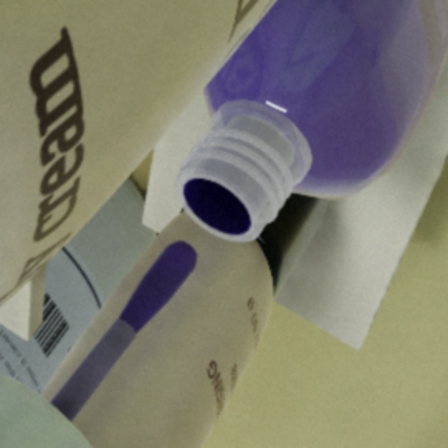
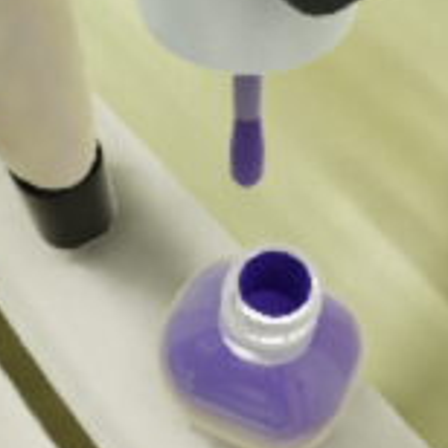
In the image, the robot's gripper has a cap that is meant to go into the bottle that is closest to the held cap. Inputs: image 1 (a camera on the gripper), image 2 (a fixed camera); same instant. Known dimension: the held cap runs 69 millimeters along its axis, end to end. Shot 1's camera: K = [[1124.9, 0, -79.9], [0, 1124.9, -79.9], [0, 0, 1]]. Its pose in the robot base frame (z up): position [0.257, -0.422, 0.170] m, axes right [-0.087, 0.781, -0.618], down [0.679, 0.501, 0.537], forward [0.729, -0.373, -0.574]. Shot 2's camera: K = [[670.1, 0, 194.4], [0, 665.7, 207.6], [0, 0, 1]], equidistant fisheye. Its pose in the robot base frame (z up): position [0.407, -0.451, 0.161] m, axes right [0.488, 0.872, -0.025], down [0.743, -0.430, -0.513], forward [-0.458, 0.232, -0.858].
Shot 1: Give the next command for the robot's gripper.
Tilt the cap's tail end 3° to the right, pivoting on its leading end. Move the cap 8 mm away from the viewer. Then slide it straight in.
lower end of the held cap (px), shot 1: [186, 249]
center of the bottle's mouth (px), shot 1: [216, 207]
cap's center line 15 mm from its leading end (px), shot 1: [112, 345]
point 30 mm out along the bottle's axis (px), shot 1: [88, 393]
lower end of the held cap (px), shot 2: [246, 176]
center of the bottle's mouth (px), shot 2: [274, 282]
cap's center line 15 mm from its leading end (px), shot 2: [247, 93]
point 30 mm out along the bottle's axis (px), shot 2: [302, 137]
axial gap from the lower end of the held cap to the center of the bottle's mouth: 13 mm
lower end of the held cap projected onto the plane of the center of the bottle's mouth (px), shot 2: [242, 231]
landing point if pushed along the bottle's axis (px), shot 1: [237, 175]
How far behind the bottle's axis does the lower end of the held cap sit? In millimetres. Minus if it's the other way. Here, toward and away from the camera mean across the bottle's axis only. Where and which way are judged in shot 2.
7
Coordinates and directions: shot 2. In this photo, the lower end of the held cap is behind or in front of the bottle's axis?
behind
